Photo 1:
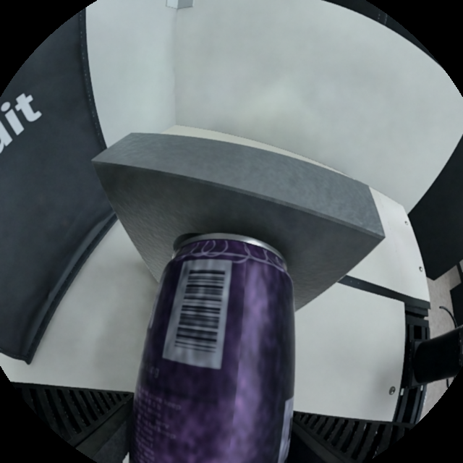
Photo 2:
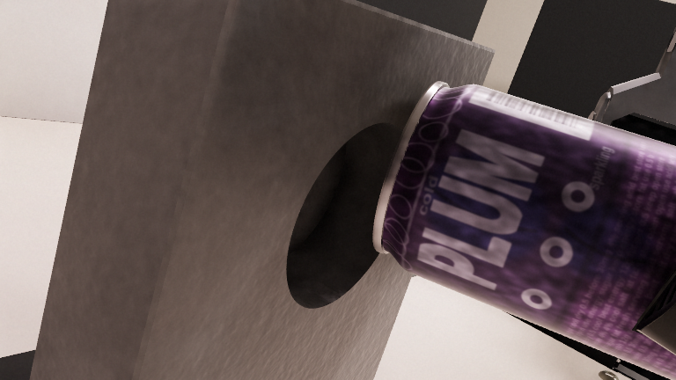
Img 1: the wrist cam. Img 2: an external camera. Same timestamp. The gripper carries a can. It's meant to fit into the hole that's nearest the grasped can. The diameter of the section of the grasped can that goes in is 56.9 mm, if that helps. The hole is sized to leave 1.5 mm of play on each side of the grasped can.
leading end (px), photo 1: (229, 267)
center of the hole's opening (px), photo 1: (219, 267)
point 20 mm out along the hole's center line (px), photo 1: (206, 298)
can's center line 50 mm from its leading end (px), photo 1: (216, 379)
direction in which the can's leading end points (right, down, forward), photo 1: [0.09, -0.76, 0.64]
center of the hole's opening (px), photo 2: (354, 218)
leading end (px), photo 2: (407, 166)
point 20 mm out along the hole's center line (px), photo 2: (410, 247)
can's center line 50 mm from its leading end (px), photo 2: (577, 227)
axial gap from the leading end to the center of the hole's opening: 0.0073 m
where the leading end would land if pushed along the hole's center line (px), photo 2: (386, 157)
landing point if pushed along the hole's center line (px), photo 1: (234, 254)
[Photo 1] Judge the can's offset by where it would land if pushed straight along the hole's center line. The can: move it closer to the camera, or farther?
Farther
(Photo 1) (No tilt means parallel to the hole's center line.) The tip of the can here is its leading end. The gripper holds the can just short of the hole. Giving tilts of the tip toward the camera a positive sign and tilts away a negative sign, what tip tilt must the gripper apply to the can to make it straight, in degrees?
+3.5°
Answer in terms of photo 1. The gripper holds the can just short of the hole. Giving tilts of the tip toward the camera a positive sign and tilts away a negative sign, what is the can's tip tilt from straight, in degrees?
-3.5°
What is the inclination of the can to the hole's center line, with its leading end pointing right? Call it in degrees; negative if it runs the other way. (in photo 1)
-12.8
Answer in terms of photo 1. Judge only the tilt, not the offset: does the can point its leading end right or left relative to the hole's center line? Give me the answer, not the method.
left
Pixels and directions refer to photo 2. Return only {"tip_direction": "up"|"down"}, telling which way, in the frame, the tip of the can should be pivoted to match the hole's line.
{"tip_direction": "up"}
